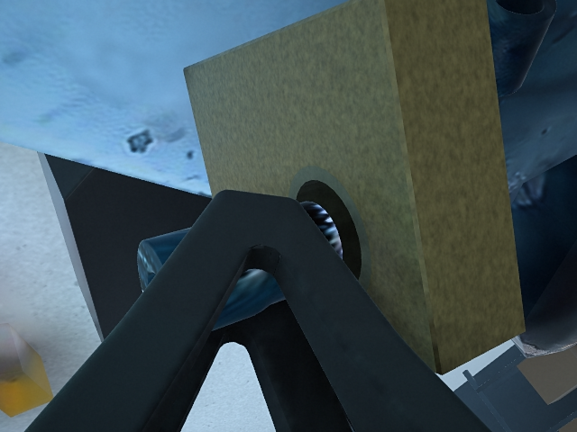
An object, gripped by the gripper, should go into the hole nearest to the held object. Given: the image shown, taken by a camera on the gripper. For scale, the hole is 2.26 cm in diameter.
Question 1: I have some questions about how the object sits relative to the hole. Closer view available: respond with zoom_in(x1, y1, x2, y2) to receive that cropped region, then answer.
zoom_in(250, 150, 440, 340)
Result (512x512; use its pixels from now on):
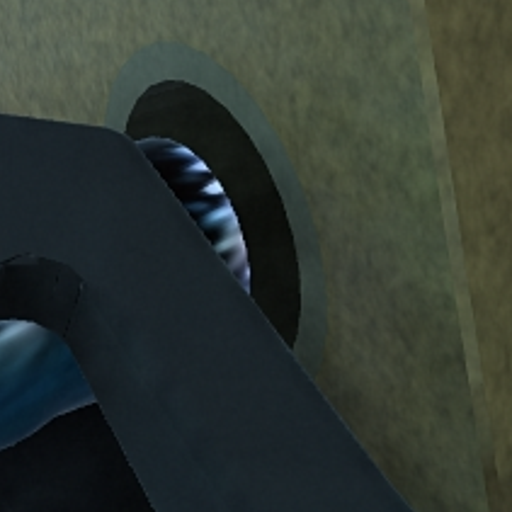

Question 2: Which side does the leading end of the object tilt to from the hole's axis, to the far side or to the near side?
Far side

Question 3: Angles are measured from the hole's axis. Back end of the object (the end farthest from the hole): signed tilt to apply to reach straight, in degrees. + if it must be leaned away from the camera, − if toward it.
3°

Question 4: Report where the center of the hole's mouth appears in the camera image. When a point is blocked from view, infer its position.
(204, 233)

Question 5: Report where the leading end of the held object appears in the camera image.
(182, 247)

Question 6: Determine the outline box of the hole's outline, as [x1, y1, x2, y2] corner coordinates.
[121, 80, 300, 383]

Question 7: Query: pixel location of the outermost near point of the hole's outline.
(284, 205)

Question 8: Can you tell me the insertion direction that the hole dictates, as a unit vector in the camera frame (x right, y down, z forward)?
[0.86, -0.27, 0.44]

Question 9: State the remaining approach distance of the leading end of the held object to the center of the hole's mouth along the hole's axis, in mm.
2.0 mm

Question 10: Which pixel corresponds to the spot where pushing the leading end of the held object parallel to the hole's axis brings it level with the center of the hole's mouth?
(205, 239)
